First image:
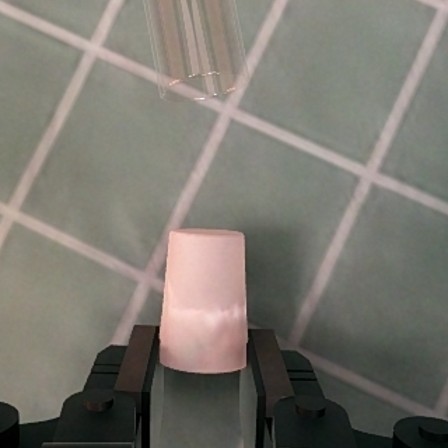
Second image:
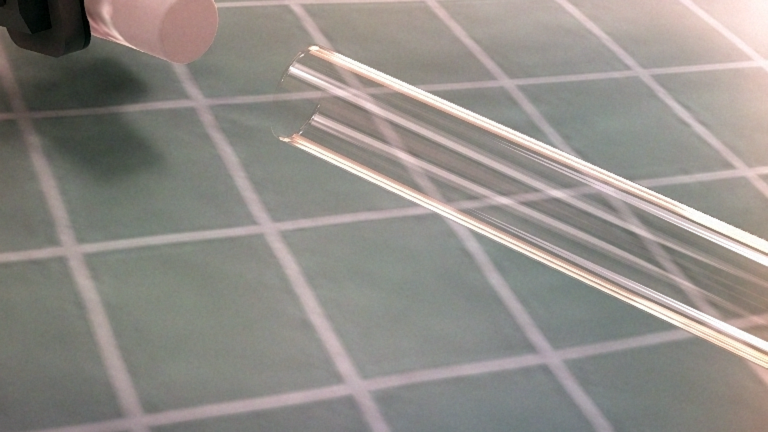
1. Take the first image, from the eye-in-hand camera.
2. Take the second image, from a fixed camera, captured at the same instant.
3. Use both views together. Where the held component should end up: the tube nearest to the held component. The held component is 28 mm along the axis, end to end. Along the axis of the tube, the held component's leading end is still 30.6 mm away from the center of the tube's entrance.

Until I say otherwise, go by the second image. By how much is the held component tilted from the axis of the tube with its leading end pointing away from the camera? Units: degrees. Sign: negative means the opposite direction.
-14
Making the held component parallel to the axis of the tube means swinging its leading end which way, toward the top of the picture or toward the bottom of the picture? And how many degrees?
0°
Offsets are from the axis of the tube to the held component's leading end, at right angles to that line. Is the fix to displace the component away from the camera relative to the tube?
No
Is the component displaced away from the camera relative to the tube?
Yes
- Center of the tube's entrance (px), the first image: [204, 88]
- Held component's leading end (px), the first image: [206, 231]
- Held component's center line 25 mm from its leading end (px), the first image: [203, 347]
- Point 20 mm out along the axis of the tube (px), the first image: [221, 178]
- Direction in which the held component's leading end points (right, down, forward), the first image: [0.03, -1.00, -0.04]
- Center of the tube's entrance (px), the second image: [299, 92]
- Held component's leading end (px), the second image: [190, 27]
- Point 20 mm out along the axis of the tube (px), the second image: [216, 54]
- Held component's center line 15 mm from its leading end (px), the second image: [143, 7]
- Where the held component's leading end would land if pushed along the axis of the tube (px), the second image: [314, 83]
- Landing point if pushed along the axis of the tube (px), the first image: [182, 93]
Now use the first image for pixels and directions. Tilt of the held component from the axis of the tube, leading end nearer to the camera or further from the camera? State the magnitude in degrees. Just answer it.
Nearer, 7°
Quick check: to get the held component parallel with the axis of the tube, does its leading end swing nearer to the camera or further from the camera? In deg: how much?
Further, 7°
